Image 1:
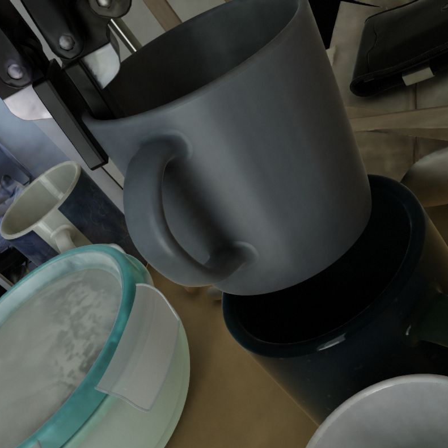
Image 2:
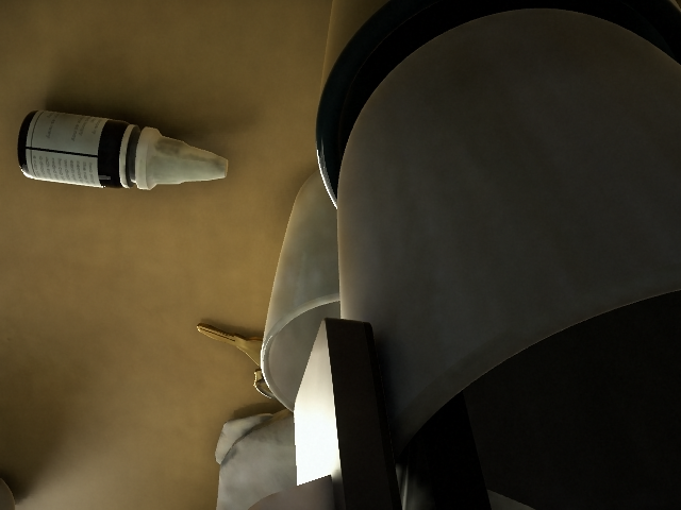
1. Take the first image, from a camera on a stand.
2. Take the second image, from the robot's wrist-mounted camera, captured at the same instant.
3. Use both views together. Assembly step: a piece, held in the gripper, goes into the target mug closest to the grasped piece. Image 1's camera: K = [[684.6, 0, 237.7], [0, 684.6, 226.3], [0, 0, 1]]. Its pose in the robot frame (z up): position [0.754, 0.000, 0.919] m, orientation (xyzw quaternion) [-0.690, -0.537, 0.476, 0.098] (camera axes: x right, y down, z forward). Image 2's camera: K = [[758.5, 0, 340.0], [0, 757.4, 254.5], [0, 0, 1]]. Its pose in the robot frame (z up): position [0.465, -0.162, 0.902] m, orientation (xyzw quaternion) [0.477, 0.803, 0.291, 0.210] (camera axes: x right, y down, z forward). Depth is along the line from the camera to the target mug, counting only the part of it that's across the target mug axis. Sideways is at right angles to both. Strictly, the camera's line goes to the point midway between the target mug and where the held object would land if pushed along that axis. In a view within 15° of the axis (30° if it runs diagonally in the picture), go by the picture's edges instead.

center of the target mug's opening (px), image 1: (313, 255)
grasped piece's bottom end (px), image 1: (284, 231)
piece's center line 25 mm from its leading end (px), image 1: (259, 183)
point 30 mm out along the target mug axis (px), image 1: (276, 207)
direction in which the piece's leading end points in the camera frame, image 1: [0.43, 0.76, 0.49]
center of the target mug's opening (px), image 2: (507, 151)
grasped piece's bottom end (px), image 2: (506, 167)
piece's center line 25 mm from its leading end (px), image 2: (539, 235)
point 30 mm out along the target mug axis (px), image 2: (522, 229)
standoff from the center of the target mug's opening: 14.9 mm
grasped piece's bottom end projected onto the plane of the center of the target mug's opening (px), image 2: (499, 131)
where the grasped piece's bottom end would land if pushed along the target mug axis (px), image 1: (303, 254)

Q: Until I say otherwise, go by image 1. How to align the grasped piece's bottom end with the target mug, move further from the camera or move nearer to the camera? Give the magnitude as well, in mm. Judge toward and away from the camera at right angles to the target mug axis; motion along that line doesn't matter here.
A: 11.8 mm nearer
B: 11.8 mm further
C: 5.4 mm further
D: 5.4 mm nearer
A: D

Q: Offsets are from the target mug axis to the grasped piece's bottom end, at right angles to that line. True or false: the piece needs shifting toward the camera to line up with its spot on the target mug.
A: True

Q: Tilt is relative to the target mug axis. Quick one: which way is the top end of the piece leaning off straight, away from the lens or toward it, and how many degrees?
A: Away from the lens, 3°

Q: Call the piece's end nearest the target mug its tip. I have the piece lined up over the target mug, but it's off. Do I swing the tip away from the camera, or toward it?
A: Away from the camera.

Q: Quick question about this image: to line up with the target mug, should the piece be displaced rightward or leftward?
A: It should be displaced rightward.

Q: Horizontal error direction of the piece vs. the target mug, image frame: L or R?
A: L

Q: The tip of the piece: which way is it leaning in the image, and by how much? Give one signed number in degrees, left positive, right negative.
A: 9°

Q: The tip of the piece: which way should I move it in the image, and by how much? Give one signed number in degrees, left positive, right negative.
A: -9°
